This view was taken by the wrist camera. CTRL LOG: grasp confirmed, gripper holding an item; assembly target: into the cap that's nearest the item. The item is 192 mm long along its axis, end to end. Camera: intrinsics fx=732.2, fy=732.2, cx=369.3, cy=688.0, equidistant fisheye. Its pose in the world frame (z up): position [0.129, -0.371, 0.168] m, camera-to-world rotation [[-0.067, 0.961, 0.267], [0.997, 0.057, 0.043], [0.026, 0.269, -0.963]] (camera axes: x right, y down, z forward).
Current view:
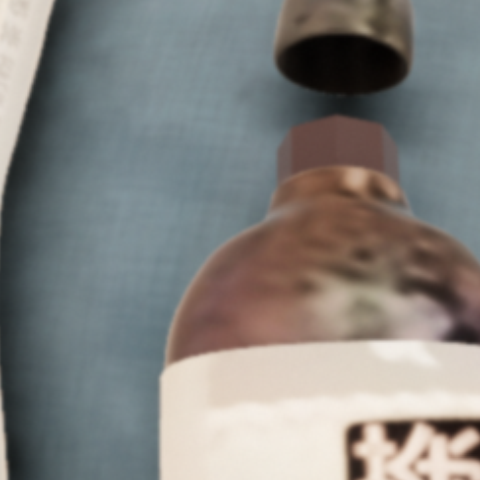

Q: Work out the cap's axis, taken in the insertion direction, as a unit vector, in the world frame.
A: [-1.00, 0.00, 0.00]
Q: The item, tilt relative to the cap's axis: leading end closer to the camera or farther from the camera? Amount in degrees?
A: Farther, 7°
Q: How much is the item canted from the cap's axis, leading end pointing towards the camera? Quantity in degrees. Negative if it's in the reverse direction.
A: -7
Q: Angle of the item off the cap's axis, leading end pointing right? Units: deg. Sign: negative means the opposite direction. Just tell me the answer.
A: -5
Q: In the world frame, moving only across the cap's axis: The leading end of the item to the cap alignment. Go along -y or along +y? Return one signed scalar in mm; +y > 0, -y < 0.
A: -0.6
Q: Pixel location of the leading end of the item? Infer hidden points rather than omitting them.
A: [337, 147]
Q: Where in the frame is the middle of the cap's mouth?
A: [342, 65]
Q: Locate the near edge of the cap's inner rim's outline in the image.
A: [345, 33]
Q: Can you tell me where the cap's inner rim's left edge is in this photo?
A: [280, 62]
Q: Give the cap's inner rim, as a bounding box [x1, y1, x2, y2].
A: [282, 34, 403, 93]
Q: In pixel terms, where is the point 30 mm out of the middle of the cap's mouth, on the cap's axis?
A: [330, 187]
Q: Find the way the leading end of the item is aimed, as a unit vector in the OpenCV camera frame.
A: [-0.03, -0.99, -0.15]
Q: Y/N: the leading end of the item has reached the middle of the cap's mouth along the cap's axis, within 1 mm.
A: No
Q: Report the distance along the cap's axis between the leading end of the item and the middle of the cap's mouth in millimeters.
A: 20.8 mm
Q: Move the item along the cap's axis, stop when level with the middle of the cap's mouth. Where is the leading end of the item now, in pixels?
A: [345, 64]
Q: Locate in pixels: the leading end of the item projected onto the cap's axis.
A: [334, 147]
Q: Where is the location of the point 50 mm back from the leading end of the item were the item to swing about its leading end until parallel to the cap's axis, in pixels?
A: [317, 385]
